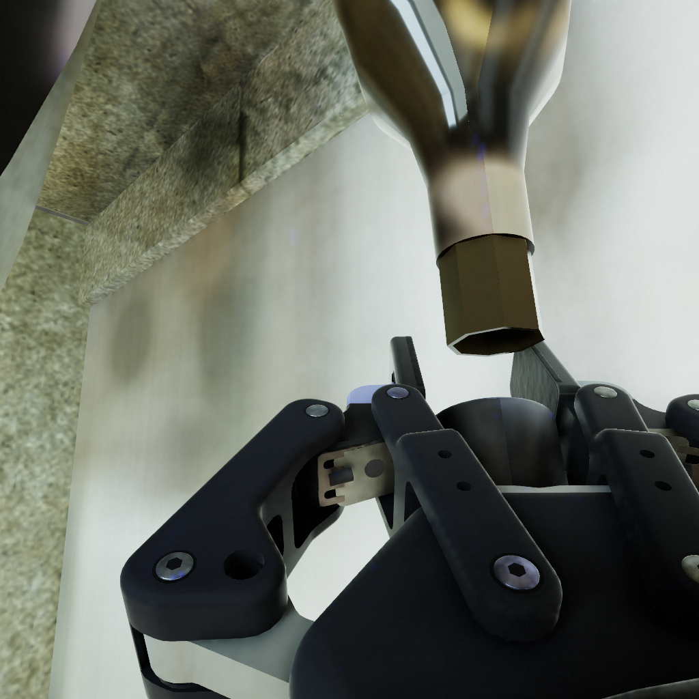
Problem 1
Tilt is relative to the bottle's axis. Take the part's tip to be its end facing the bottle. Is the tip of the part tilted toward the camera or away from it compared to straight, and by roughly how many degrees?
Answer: Away from the camera, 13°
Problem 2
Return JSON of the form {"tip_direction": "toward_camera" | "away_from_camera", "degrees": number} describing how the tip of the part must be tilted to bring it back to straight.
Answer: {"tip_direction": "toward_camera", "degrees": 13}
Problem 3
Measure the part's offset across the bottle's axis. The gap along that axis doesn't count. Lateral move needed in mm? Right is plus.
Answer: 4.0 mm
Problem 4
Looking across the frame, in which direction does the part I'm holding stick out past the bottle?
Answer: To the left.
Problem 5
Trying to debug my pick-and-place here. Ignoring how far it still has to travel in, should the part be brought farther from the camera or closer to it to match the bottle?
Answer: Farther
